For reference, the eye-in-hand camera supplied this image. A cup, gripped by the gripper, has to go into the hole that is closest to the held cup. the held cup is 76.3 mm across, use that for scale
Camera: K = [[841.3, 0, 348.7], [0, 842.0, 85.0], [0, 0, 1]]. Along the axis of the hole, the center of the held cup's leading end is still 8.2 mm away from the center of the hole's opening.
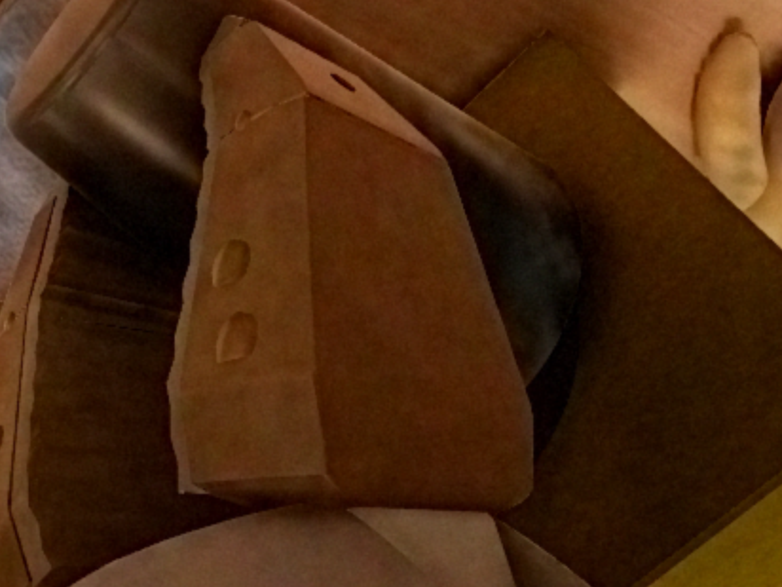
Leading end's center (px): (451, 286)
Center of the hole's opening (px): (441, 351)
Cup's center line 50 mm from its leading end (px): (298, 181)
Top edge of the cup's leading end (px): (531, 153)
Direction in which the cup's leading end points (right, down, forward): [0.71, 0.56, 0.43]
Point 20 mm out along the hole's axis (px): (387, 319)
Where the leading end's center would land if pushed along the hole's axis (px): (471, 300)
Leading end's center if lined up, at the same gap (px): (419, 338)
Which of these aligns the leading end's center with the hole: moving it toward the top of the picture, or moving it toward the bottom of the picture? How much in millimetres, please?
Down, 14 mm
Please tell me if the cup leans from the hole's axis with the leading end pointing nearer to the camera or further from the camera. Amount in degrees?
Nearer, 5 degrees
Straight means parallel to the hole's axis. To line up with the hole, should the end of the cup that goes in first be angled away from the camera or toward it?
away
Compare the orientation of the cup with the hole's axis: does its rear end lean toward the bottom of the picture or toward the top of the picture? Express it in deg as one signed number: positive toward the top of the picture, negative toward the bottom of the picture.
+1
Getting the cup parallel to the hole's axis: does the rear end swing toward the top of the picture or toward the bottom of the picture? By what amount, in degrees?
Down, 1 degree
